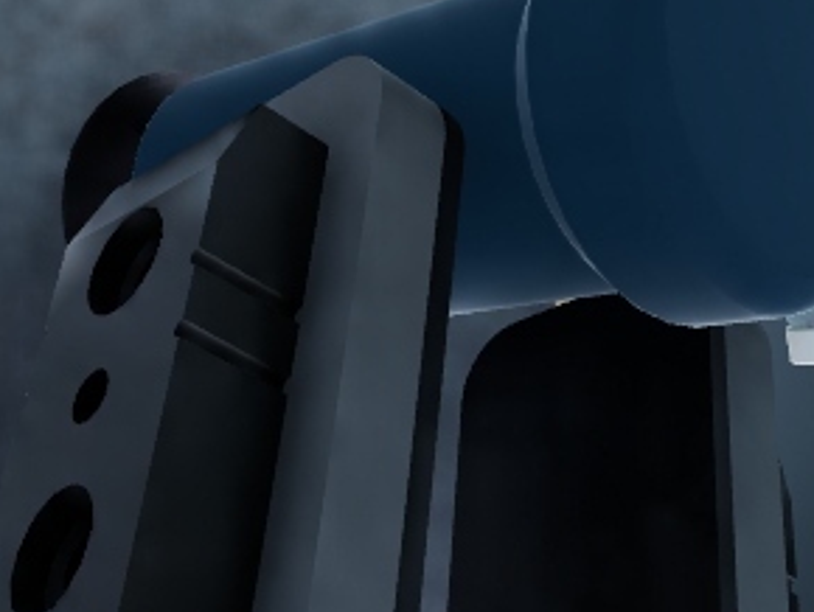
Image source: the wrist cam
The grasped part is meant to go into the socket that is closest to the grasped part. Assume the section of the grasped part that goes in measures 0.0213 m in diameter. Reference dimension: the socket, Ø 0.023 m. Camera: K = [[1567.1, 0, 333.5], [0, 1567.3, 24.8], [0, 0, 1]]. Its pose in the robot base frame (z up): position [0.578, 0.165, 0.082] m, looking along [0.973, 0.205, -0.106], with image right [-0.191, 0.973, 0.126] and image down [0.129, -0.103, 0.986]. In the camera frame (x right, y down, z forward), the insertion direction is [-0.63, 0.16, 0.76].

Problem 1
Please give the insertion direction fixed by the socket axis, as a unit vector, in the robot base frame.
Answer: [0.88, -0.47, 0.00]

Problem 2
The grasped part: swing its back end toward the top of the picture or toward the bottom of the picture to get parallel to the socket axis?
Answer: Down

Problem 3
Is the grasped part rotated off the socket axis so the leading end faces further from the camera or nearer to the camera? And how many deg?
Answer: Nearer, 6 degrees

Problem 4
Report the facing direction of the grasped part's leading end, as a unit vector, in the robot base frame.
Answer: [0.83, -0.56, 0.06]

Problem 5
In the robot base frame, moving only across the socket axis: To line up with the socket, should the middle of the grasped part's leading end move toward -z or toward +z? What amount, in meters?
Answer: -z, 0.0004 m

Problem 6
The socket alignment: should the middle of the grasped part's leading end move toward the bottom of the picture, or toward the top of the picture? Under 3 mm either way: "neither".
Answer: neither

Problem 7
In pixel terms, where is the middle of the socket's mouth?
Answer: (185, 208)

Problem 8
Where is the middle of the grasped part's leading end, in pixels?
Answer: (237, 206)

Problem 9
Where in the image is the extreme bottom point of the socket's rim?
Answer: (201, 348)

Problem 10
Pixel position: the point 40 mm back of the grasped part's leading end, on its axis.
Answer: (657, 110)

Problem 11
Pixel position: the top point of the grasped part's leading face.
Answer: (215, 74)

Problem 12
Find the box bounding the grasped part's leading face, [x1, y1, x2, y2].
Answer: [129, 74, 334, 342]

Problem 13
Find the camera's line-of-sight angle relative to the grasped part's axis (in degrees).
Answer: 42 degrees

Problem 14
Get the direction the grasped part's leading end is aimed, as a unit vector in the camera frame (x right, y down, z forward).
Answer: [-0.69, 0.23, 0.68]

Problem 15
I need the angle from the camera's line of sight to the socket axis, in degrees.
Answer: 34 degrees

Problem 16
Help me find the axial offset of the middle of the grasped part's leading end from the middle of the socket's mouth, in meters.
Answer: 0.0070 m

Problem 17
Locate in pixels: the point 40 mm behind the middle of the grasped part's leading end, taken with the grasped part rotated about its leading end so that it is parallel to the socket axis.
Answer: (624, 156)

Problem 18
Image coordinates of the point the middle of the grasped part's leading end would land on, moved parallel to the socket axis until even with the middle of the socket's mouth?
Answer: (188, 212)

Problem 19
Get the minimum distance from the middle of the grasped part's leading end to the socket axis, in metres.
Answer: 0.0005 m
